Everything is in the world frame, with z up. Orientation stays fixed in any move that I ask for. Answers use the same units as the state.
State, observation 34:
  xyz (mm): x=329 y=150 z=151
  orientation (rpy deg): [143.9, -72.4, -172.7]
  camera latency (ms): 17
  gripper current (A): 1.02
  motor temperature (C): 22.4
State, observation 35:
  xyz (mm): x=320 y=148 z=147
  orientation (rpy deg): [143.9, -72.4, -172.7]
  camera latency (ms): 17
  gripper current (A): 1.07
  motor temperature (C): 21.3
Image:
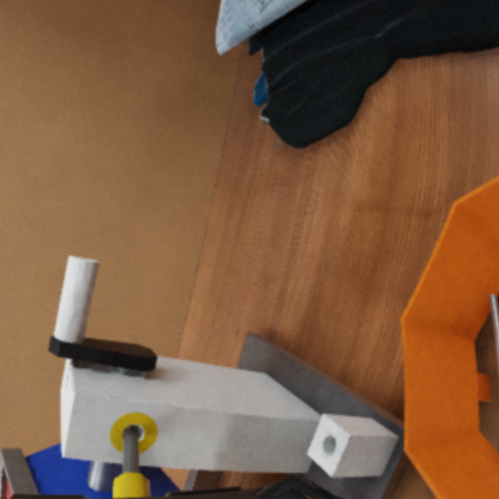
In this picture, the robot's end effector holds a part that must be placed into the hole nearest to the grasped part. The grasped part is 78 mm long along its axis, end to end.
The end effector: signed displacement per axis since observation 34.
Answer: x=-9 y=-2 z=-4
